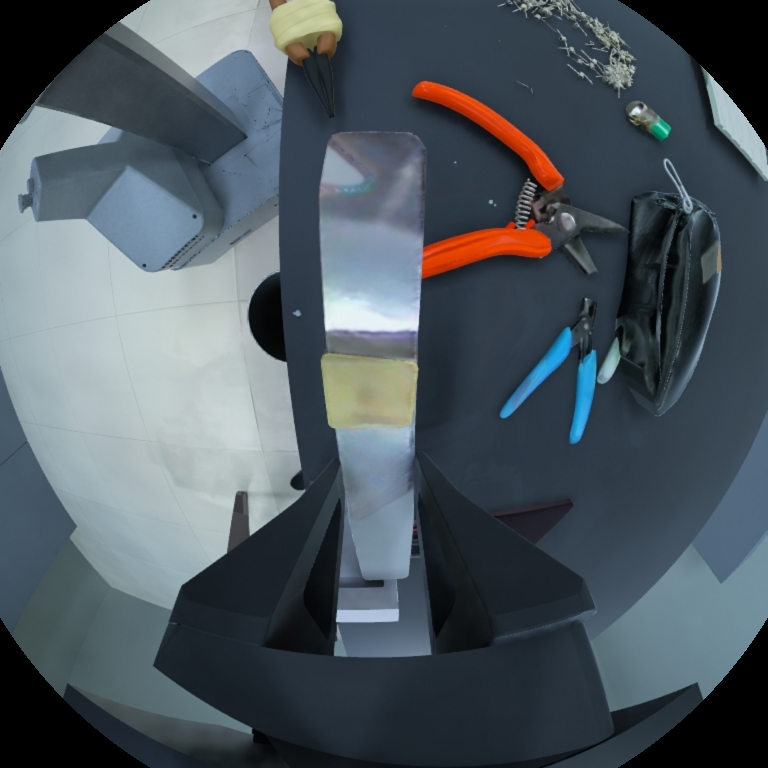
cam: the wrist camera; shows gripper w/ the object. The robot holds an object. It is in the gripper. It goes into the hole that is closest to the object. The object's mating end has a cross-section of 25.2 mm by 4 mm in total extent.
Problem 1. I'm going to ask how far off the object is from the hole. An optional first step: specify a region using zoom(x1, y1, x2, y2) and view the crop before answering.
zoom(320, 430, 500, 610)
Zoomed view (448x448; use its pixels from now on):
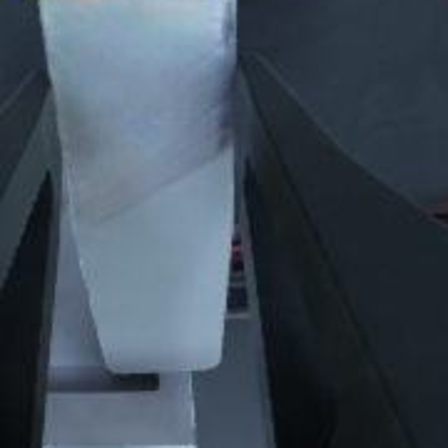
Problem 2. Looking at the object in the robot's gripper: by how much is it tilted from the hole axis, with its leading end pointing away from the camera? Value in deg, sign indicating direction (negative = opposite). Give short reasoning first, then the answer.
If it were straight, the object would be seen about 30° from end-on
It's seen about 27° from end-on
Its back end leans 30 - 27 = 3° toward the camera, so its leading end points away from the camera
Answer: 3
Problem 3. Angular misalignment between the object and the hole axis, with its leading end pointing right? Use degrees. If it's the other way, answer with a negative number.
1
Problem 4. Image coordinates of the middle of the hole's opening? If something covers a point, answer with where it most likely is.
(95, 379)
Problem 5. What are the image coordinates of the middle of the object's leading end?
(161, 366)
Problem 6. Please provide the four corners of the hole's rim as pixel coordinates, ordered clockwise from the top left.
(32, 365), (158, 364), (159, 391), (30, 392)
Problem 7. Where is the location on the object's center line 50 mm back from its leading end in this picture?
(155, 241)
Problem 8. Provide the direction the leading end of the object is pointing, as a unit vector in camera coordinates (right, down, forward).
[0.02, 0.89, 0.46]
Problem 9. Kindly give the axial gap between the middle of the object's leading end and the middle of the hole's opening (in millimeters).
2.1 mm
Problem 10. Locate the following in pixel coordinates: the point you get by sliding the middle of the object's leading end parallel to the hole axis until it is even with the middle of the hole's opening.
(161, 370)
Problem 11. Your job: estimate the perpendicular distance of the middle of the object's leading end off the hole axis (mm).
14.9 mm
